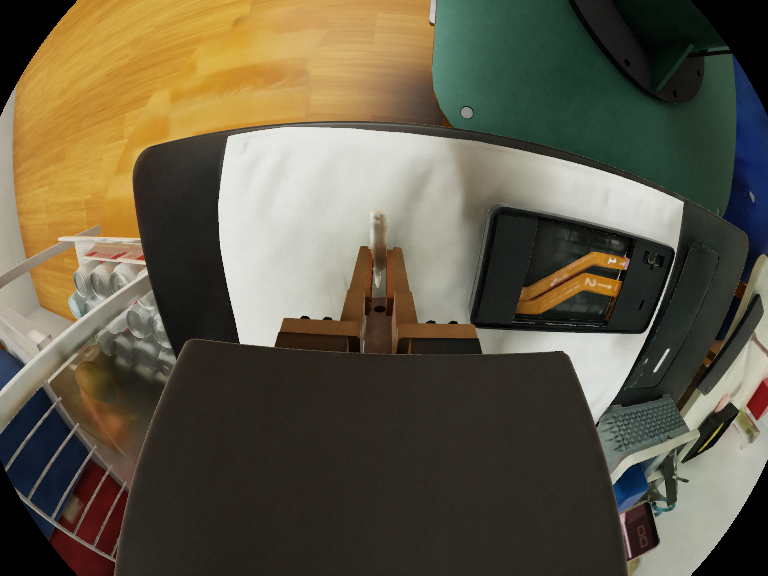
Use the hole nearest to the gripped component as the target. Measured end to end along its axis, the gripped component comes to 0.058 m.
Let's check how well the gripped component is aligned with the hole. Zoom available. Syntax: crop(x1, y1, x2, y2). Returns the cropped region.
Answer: crop(330, 250, 430, 350)
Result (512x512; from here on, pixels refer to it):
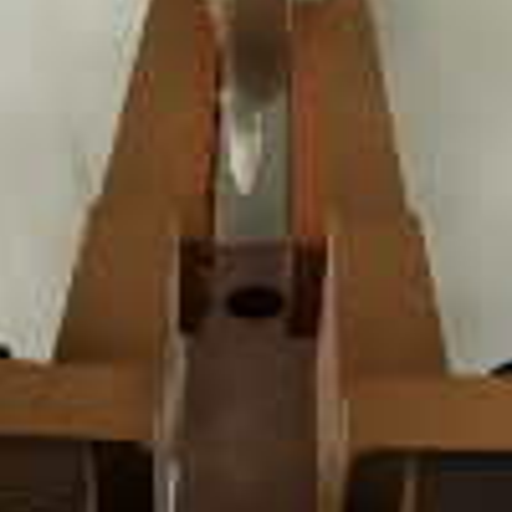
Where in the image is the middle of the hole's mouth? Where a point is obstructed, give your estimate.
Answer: (254, 303)
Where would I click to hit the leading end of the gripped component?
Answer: (244, 190)
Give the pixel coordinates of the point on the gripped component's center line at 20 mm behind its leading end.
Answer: (246, 81)
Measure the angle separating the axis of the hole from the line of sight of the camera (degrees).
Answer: 36.4°
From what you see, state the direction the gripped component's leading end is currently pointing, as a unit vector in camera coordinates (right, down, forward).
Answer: [-0.02, 0.56, 0.83]
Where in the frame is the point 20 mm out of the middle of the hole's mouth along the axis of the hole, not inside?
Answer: (232, 190)
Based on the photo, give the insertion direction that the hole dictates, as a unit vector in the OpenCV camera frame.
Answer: [0.10, 0.64, 0.76]
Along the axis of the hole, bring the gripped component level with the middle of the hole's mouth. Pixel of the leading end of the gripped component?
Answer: (253, 240)
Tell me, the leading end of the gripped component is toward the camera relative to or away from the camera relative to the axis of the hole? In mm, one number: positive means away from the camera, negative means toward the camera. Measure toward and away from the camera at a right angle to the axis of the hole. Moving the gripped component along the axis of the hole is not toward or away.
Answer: 9.1
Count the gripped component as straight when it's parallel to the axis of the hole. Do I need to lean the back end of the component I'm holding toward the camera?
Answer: No.
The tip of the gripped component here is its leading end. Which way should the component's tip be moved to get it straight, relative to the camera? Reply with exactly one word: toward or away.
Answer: toward
